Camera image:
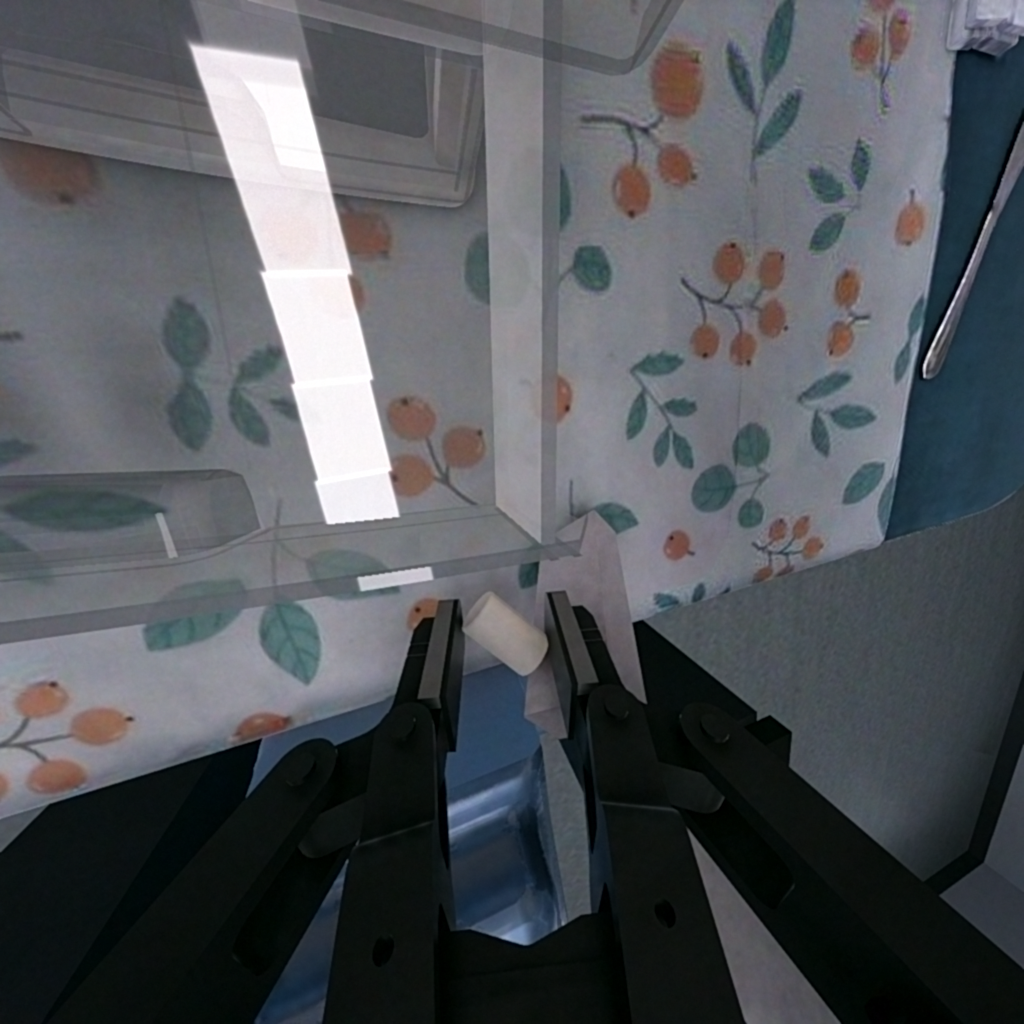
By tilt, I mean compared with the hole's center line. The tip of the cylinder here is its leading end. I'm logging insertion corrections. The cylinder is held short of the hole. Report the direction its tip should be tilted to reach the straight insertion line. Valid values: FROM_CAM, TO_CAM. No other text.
FROM_CAM
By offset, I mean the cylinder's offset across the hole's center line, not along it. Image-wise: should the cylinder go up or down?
Up
